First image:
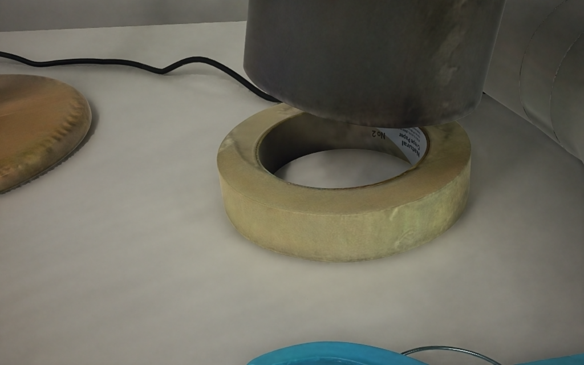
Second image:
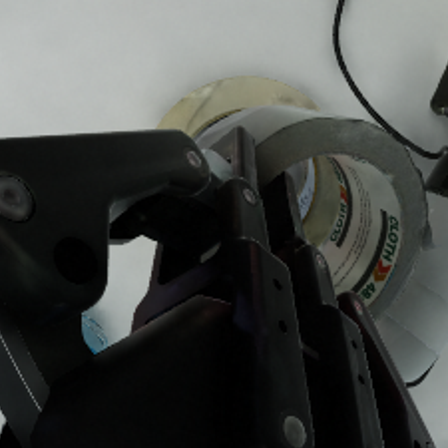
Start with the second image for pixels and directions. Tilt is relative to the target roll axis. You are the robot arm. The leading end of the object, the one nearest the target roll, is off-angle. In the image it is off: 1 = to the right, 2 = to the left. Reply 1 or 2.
2
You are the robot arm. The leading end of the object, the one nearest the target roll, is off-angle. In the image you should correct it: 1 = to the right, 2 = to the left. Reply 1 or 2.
1
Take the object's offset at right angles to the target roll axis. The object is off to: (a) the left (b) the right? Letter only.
b
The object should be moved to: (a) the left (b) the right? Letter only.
a
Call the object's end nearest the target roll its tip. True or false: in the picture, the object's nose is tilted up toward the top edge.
True
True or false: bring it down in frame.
False
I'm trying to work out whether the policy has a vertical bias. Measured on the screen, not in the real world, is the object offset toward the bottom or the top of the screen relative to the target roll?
Bottom
